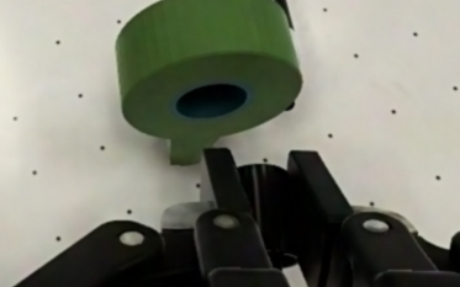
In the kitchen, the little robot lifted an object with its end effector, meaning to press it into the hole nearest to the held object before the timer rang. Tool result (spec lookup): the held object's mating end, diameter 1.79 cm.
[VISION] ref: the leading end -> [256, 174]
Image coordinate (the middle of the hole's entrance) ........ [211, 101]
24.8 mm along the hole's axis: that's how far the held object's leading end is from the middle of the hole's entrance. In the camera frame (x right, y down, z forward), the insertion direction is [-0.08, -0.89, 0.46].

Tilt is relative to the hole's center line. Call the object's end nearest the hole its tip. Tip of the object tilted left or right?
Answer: Right
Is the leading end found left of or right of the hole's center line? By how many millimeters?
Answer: 8.2 mm right
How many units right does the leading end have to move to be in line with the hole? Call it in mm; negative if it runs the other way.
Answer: -8.2
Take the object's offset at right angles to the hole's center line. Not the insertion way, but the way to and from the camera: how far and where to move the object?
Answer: 2.2 mm farther from the camera
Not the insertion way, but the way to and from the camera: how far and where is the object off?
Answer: 2.2 mm too close to the camera
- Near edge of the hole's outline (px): [207, 85]
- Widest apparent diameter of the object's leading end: 63 px
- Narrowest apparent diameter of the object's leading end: 22 px
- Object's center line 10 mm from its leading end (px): [259, 211]
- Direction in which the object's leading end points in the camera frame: [0.04, -0.89, 0.45]
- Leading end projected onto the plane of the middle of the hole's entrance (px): [239, 92]
